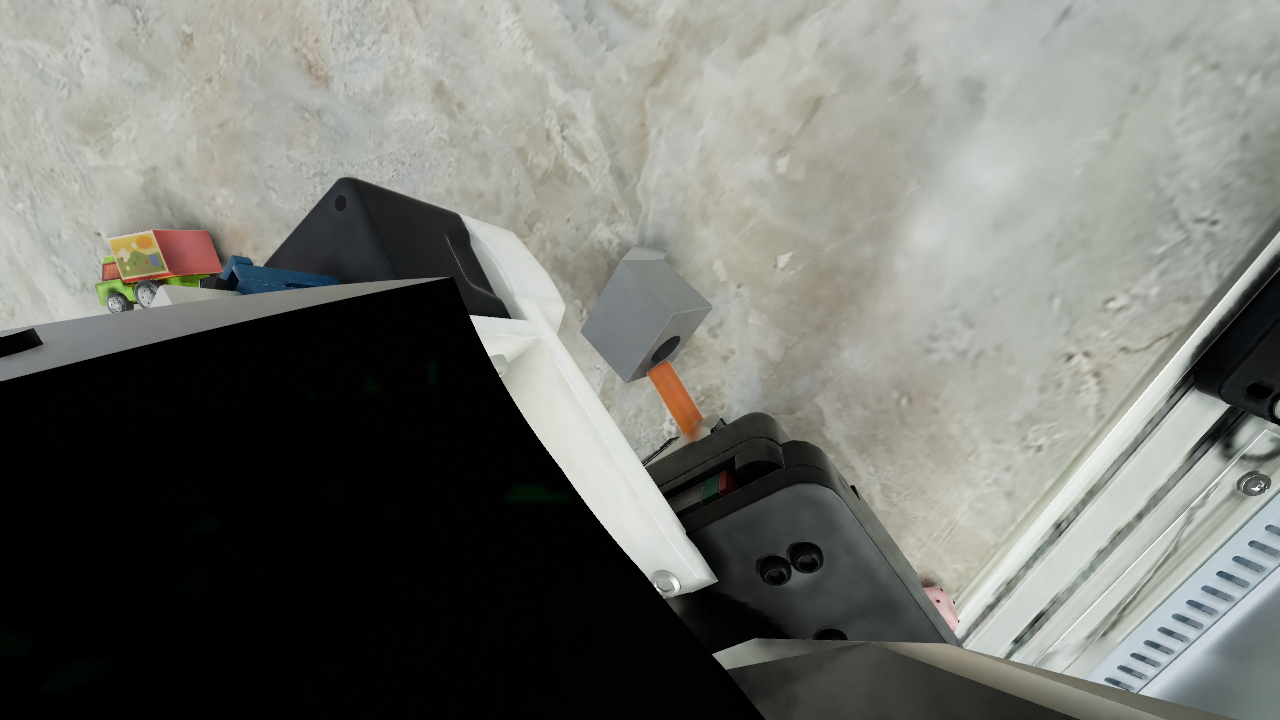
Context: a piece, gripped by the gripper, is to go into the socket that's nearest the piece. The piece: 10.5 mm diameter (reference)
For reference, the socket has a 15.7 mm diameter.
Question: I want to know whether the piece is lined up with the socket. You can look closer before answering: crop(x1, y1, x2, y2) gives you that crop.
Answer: crop(580, 260, 740, 420)
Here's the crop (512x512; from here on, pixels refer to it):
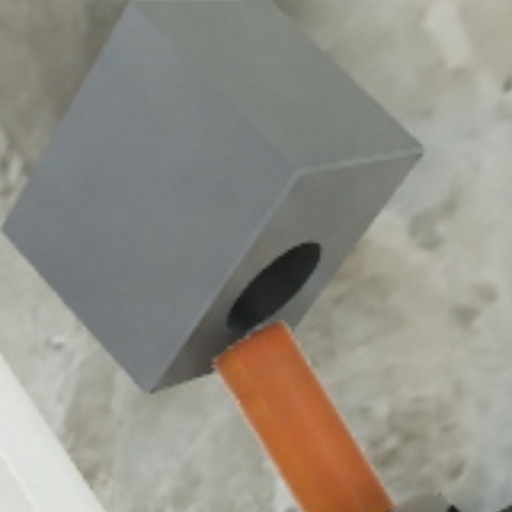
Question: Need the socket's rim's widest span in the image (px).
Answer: 125
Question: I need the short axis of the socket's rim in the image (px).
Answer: 41
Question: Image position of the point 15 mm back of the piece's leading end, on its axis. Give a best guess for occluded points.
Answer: (308, 442)
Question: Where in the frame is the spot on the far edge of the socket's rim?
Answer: (286, 303)
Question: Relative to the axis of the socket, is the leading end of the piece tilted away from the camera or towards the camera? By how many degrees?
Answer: 14 degrees towards
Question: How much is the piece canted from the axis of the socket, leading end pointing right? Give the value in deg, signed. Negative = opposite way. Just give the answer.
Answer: 12
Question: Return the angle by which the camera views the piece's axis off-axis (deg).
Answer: 86
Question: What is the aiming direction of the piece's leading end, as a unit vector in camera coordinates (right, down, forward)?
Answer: [-0.51, -0.85, 0.10]
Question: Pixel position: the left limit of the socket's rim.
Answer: (228, 331)
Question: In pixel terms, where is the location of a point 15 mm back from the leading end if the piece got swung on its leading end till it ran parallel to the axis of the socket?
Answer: (325, 424)
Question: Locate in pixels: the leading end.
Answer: (245, 338)
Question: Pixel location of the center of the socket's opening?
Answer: (274, 288)
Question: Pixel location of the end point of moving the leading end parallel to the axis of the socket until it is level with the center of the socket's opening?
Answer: (232, 324)
